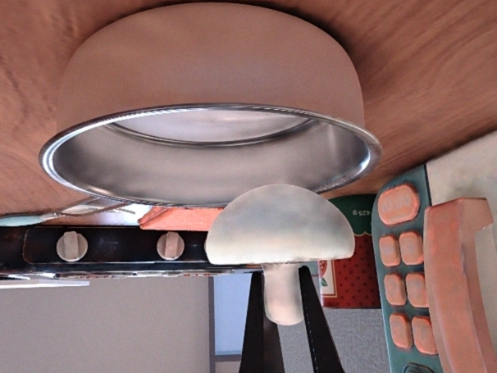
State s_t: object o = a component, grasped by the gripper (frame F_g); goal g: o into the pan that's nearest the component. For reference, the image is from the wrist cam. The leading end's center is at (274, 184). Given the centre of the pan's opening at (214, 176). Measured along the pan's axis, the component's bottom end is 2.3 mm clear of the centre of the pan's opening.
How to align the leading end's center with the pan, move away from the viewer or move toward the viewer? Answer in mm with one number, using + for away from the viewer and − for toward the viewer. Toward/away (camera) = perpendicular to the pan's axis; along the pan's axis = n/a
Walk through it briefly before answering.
Leading end at (274, 184), pan at (214, 176)
Gap along the axis ≈ 2.3 mm
Pushed straight in, it lands at (274, 178)
Its miss has a component of 4.0 px away from the viewer
Scale that way ≈ 0.85 px/mm
Offset = 4.0 / 0.85 = 4.7 mm
Final answer: -4.7
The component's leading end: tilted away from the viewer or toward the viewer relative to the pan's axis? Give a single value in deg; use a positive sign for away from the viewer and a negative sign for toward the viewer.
-5
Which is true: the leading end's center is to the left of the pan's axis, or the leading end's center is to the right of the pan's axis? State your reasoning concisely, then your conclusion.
Leading end at (274, 184), pan at (214, 176)
Gap along the axis ≈ 2.3 mm
Pushed straight in, it lands at (274, 178)
Its miss has a component of 60.0 px to the right
Scale that way ≈ 3.15 px/mm
Offset = 60.0 / 3.15 = 19.0 mm
Final answer: Right
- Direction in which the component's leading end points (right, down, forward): [-0.05, -0.98, 0.18]
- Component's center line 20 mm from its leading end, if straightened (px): (278, 247)
